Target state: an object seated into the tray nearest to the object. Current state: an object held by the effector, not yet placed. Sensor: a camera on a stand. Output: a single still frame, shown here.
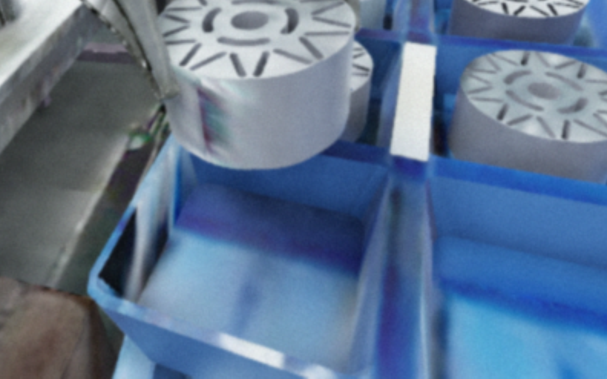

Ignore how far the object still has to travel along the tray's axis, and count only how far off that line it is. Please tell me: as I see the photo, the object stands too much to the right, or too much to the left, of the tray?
Too much to the right

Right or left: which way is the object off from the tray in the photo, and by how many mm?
Right, 4 mm

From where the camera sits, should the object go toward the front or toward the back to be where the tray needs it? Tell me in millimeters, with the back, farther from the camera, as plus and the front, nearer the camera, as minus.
-22 mm

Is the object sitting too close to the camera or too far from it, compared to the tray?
Too far
